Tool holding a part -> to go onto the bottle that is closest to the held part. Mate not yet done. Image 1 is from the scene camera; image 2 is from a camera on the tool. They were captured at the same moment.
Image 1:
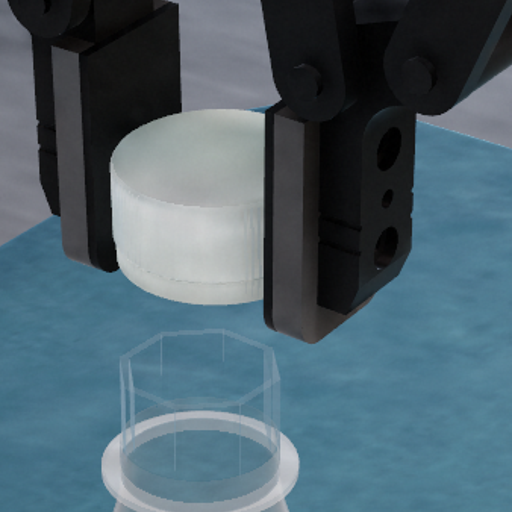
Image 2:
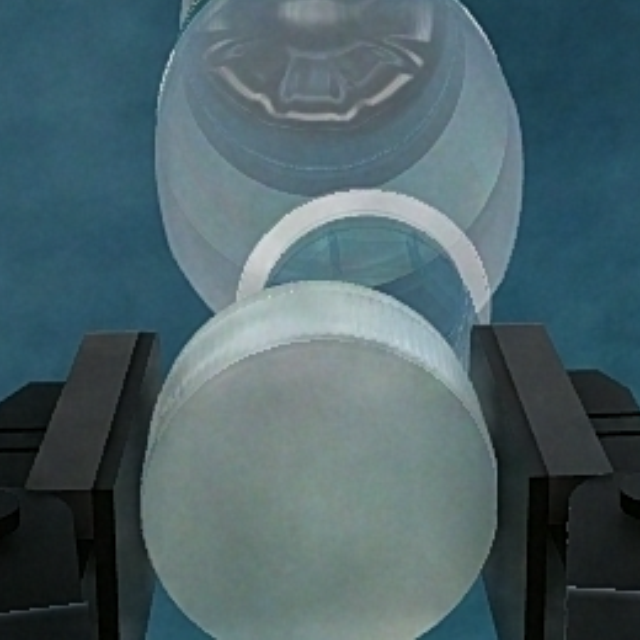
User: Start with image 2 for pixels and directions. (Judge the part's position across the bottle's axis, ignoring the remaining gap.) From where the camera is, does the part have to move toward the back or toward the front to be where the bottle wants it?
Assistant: back
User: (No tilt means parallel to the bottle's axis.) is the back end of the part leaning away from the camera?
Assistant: no
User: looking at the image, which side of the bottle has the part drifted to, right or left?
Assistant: left
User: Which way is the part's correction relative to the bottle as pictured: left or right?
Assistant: Right
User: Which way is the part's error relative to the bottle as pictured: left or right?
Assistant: Left
